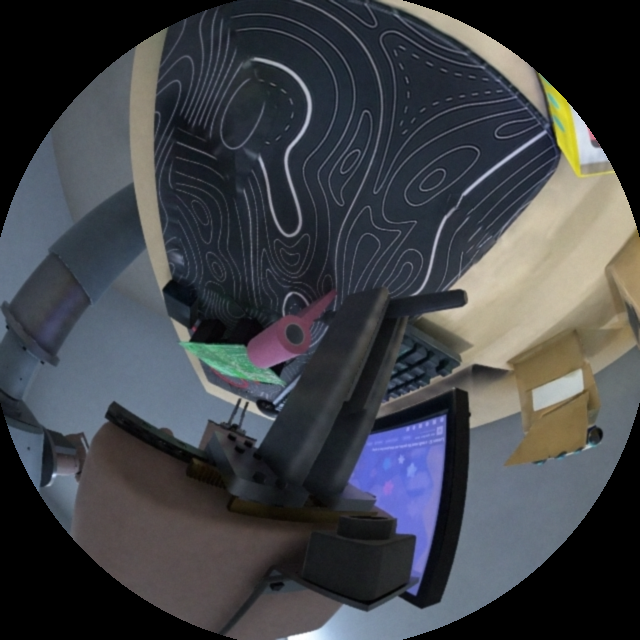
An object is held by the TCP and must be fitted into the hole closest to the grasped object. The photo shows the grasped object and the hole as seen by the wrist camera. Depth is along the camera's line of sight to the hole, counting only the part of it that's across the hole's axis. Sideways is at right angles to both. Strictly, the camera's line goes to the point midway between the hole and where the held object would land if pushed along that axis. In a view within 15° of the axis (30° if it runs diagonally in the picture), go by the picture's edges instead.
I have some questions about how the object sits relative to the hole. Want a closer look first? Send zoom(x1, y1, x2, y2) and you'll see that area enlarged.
zoom(250, 280, 350, 380)
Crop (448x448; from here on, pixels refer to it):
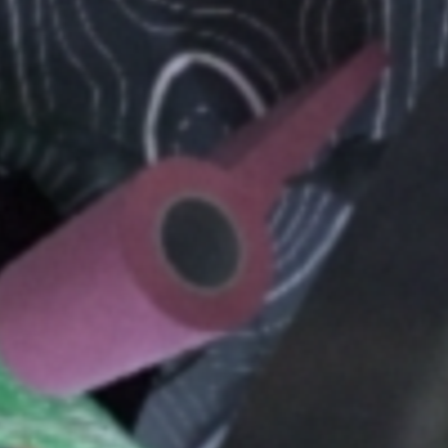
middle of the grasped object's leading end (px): [281, 183]
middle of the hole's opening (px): [201, 242]
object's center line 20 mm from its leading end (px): [365, 170]
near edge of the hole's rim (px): [167, 261]
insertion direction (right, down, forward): [-0.63, 0.35, 0.70]
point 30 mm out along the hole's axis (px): [318, 178]
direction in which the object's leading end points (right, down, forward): [-0.58, 0.09, 0.81]
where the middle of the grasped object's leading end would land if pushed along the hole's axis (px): [205, 226]
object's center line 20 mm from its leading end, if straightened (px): [371, 132]
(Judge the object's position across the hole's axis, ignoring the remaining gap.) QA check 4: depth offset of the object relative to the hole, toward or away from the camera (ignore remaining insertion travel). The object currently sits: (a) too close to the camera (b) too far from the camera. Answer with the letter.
b
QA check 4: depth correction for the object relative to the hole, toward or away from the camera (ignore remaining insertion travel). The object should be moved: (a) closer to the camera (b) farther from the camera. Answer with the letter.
a
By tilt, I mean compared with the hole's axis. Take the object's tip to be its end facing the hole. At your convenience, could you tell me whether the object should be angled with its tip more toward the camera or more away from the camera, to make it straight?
Toward
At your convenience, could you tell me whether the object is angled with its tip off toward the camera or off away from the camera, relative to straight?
Away
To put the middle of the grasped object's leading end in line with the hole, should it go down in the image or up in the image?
down
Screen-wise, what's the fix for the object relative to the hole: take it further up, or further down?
Take it further down on the screen.
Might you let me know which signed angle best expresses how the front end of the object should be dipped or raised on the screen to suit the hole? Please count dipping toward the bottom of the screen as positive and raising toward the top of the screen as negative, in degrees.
+11.5°
